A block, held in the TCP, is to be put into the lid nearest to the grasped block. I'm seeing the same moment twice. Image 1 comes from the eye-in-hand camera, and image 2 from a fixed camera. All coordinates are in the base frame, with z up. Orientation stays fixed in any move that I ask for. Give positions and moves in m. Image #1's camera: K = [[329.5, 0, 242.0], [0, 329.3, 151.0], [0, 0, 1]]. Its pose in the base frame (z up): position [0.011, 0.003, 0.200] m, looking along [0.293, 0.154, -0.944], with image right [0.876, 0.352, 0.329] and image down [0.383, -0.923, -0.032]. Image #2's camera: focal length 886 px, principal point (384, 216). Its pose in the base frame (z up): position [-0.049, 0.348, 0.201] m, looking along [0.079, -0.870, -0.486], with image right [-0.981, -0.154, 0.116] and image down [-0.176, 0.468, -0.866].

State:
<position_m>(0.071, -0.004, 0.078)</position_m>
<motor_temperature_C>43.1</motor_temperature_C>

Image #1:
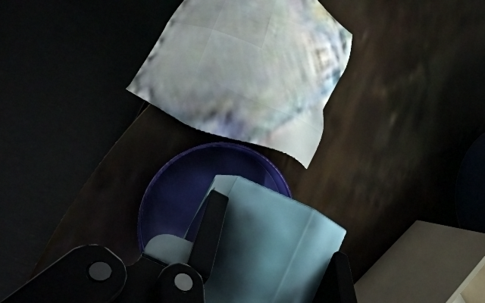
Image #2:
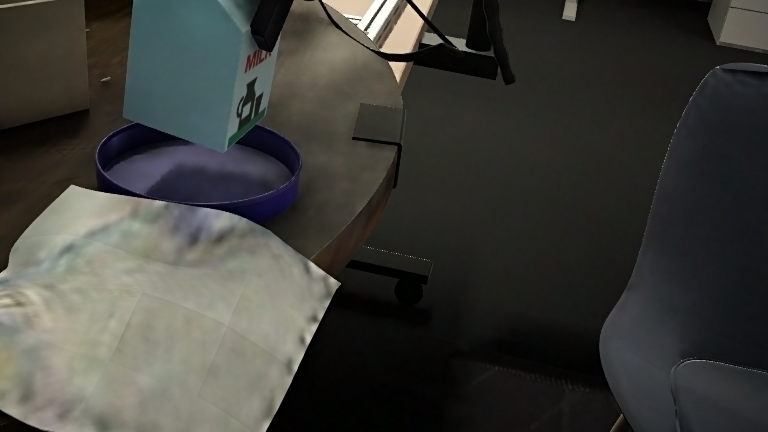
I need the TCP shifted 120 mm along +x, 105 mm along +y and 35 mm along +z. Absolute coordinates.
(0.191, 0.101, 0.113)

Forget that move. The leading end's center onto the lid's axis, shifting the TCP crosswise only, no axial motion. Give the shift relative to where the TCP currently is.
(-0.003, 0.003, 0.000)
